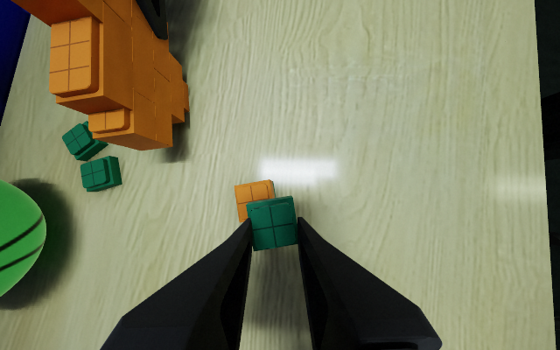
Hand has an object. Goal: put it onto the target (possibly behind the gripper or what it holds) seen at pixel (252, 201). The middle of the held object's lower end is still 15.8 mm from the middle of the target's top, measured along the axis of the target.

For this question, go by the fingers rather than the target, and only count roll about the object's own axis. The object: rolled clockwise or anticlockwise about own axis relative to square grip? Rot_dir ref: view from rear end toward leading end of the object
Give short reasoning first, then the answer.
Across its leading end, its midline runs from (251, 224) to (295, 216)
Square in the fingers, that would run from (251, 220) to (295, 220)
So it's rolled about 8° anticlockwise
=> Anticlockwise
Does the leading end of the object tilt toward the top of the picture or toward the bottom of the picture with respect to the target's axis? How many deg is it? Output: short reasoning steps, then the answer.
Leading end at (273, 220)
10 mm back along its center line: (273, 224)
If it were straight, that would be at (271, 223)
The difference has a component of 1.7 px toward the bottom of the picture
At about 1.55 px/mm, that's 1.7 / 1.55 = 1.1 mm
Its rear end leans asin(1.1 / 10) = 6° that way, so its leading end points toward the top of the picture
=> 6 degrees up
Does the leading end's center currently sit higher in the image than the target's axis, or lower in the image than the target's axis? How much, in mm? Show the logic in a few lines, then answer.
Leading end at (273, 220), target at (252, 201)
Gap along the axis ≈ 15.8 mm
Pushed straight on, it lands at (275, 217)
Its miss has a component of 15.8 px toward the bottom of the picture
Scale that way ≈ 1.24 px/mm
Offset = 15.8 / 1.24 = 12.7 mm
=> 12.7 mm lower
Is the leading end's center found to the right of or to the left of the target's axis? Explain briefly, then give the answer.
Leading end at (273, 220), target at (252, 201)
Gap along the axis ≈ 15.8 mm
Pushed straight on, it lands at (275, 217)
Its miss has a component of 22.9 px to the right
Scale that way ≈ 1.21 px/mm
Offset = 22.9 / 1.21 = 18.9 mm
=> Right
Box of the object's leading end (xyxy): [248, 195, 298, 245]
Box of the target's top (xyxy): [234, 182, 271, 220]
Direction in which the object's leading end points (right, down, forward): [-0.03, -0.01, 1.00]
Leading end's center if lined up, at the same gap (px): (247, 202)
